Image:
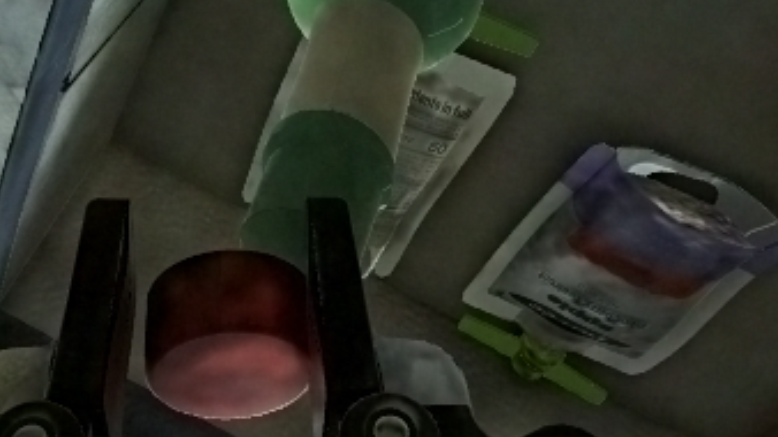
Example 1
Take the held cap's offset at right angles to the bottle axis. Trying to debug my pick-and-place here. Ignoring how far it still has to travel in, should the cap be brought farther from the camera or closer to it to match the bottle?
Closer
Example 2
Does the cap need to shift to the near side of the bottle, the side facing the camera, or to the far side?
near
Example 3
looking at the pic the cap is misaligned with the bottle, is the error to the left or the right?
to the left
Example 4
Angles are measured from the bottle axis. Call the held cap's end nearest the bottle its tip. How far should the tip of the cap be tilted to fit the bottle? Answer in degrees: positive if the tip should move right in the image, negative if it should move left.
+20.9°
